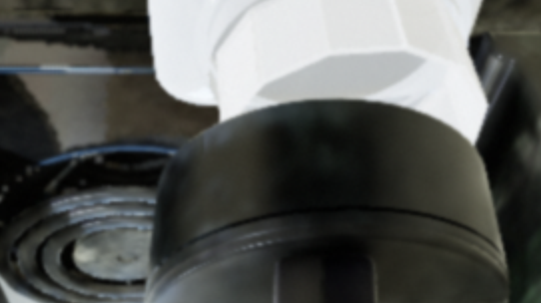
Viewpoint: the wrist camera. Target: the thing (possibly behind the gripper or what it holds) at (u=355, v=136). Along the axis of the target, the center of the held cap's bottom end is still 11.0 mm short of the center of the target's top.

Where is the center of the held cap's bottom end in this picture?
[322, 194]
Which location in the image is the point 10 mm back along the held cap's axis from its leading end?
[325, 249]
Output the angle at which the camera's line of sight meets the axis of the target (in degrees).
54.9
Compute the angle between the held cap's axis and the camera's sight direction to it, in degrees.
60.0
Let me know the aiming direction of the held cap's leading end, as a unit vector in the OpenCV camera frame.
[-0.06, -0.75, 0.66]
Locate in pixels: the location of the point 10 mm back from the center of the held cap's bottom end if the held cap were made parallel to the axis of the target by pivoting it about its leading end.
[331, 247]
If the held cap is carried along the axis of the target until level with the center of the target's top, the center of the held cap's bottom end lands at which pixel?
[313, 141]
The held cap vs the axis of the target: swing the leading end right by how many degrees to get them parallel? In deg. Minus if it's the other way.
-5.1
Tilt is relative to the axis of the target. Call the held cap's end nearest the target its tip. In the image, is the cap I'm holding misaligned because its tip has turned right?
Yes
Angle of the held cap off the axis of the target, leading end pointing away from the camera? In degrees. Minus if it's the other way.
-1.1
